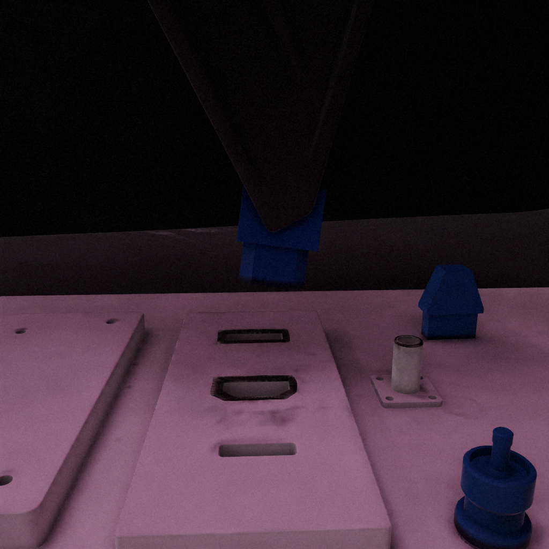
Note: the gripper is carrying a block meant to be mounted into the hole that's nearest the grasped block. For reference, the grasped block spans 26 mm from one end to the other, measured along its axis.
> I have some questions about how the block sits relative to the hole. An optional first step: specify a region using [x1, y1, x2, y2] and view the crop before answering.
[90, 190, 380, 480]
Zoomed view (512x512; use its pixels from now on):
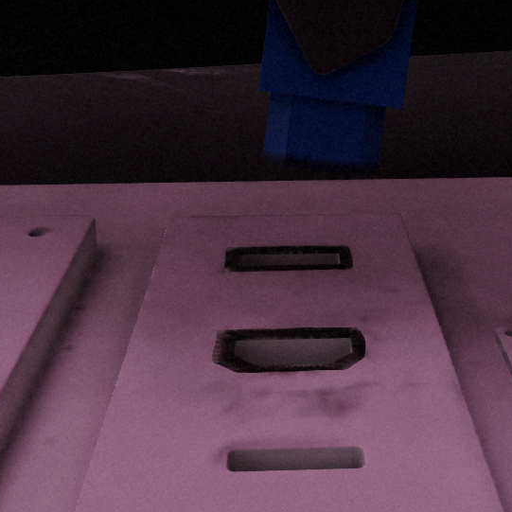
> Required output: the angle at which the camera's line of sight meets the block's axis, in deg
80.6 degrees
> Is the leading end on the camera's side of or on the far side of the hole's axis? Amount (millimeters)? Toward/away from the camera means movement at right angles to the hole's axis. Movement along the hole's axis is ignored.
Far side, 6.2 mm
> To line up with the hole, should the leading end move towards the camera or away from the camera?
Towards
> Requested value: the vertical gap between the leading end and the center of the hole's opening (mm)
27.6 mm
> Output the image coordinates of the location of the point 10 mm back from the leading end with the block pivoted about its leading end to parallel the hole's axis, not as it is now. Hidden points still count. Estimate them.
(319, 101)
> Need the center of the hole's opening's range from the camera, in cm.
15.3 cm
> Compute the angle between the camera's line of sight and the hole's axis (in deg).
62.5 degrees
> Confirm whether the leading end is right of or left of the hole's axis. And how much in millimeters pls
Right, 4.3 mm
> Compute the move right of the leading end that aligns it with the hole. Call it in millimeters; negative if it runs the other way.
-4.3
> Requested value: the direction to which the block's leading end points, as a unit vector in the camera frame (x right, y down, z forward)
[-0.13, 0.98, 0.15]
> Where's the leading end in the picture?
(319, 165)
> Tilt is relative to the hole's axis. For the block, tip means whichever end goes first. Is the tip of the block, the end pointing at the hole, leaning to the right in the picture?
No
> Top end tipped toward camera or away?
away
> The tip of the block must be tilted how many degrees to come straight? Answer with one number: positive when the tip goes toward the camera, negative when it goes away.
-7.2°
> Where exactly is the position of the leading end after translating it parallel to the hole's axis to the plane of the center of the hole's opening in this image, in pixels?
(320, 330)
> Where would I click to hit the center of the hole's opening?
(293, 349)
